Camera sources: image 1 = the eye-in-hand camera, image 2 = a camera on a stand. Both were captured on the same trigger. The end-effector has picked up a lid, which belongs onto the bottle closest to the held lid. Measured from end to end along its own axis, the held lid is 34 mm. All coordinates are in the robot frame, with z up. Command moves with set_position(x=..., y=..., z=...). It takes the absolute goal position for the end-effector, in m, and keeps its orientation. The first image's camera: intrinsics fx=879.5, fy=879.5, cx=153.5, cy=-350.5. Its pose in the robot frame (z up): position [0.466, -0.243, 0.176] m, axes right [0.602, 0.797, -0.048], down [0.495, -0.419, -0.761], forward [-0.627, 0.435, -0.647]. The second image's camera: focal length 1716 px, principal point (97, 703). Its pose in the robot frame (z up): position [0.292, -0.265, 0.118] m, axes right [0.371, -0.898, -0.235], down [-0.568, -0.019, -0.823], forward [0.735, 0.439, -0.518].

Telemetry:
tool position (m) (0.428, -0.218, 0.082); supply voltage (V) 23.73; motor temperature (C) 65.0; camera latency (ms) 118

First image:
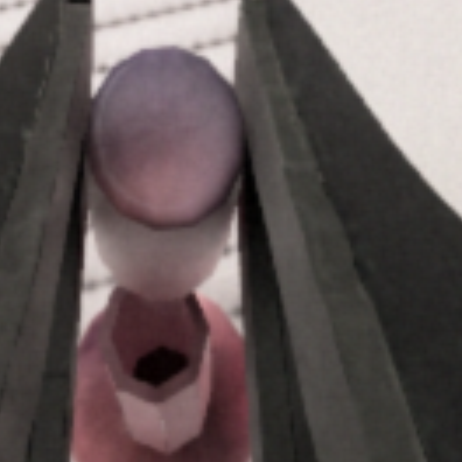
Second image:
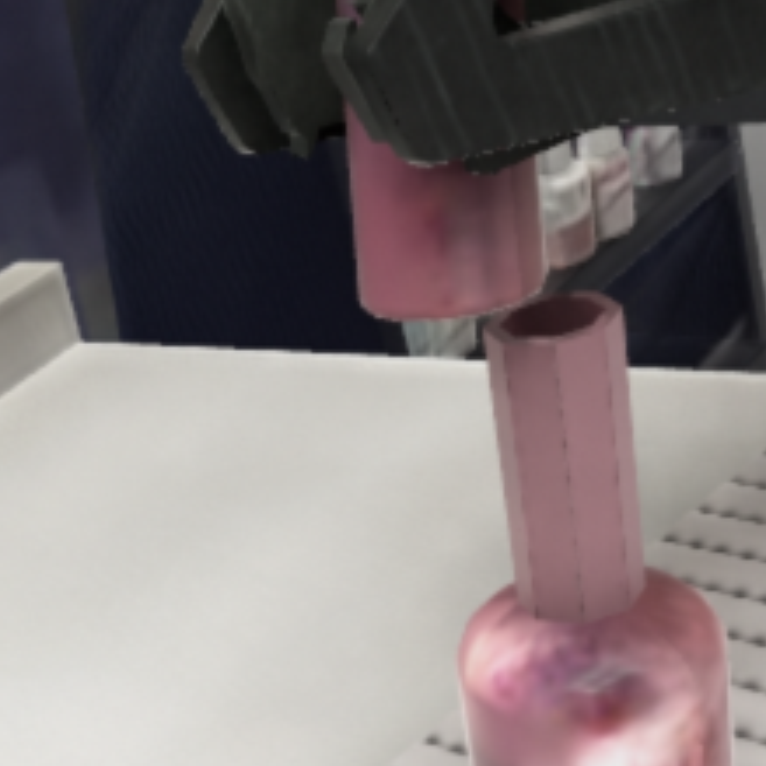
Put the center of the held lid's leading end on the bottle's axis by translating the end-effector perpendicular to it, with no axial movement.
set_position(x=0.435, y=-0.225, z=0.082)
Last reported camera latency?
118 ms
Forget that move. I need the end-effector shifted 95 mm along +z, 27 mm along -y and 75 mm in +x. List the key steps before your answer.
Now at (0.428, -0.218, 0.082)
Move by (0.075, -0.027, 0.095)
x: 0.428 + 0.075 = 0.503
y: -0.218 - 0.027 = -0.245
z: 0.082 + 0.095 = 0.177
=> set_position(x=0.503, y=-0.245, z=0.177)
